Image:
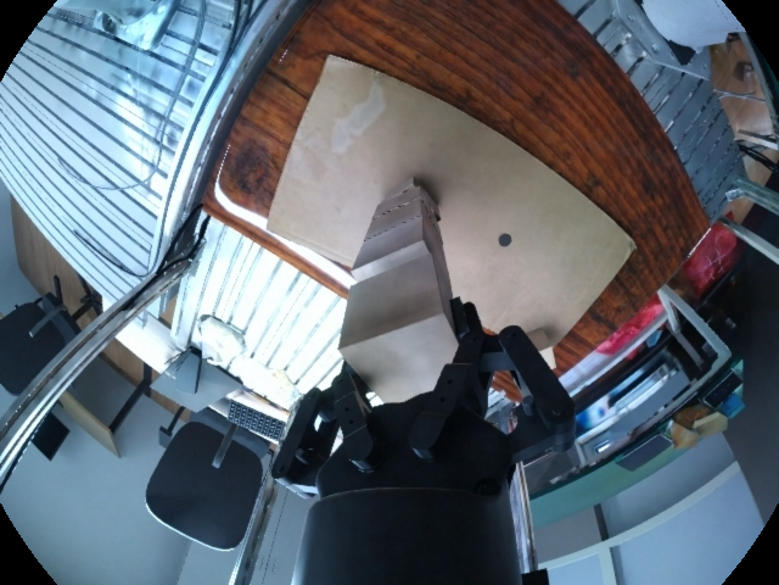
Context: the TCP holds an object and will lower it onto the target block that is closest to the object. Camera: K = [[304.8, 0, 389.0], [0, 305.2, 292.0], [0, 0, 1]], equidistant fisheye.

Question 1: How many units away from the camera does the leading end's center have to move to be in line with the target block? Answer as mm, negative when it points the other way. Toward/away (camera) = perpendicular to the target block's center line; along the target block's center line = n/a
0.3

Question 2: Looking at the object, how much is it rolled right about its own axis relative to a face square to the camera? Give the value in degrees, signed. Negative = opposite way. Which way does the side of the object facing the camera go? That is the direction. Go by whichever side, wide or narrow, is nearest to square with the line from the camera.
-21

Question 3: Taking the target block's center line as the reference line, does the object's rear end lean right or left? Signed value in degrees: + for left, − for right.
-4

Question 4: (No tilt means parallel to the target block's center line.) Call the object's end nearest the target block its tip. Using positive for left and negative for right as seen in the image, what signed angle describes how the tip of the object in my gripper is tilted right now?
4°

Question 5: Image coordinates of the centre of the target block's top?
(404, 289)

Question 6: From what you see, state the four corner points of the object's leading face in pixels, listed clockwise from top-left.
(349, 285), (432, 251), (461, 318), (389, 343)

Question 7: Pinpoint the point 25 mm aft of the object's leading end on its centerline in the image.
(409, 327)

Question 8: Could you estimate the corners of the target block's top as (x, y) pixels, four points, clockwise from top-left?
(349, 271), (423, 239), (455, 307), (387, 331)

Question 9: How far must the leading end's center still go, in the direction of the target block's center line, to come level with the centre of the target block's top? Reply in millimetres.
18.0 mm

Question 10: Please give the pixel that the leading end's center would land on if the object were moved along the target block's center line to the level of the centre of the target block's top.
(409, 289)
